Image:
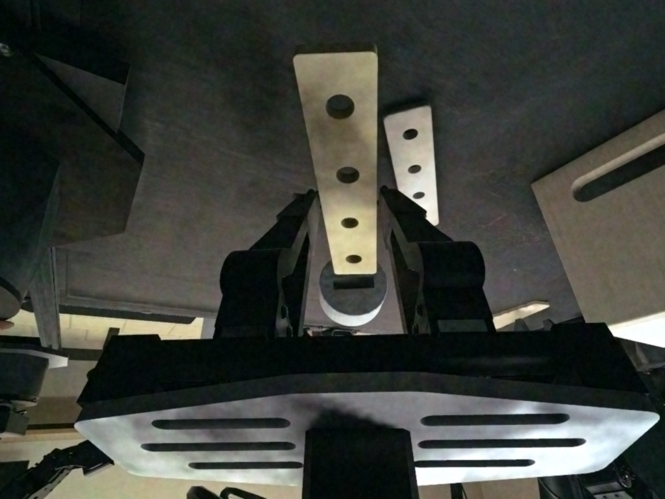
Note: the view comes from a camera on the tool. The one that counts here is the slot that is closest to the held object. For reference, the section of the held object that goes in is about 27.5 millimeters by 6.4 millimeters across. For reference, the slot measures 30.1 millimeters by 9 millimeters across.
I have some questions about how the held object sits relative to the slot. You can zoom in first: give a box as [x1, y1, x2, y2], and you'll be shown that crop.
[280, 160, 460, 340]
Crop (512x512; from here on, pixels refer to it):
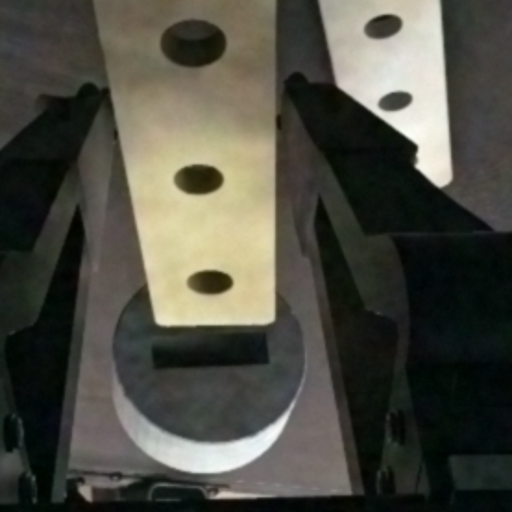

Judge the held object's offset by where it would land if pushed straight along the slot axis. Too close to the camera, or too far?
Too close.

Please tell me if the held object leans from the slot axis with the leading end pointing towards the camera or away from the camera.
Towards

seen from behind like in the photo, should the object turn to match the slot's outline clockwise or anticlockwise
anticlockwise

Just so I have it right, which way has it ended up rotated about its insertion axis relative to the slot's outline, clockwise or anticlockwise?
Clockwise

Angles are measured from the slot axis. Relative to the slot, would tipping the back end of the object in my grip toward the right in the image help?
Yes

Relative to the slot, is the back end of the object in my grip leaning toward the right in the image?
No
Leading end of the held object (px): x=215, y=314
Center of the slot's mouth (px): x=210, y=350
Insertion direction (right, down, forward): [-0.04, 0.46, 0.89]
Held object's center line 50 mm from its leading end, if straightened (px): x=239, y=205
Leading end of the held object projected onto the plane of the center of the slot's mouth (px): x=204, y=364
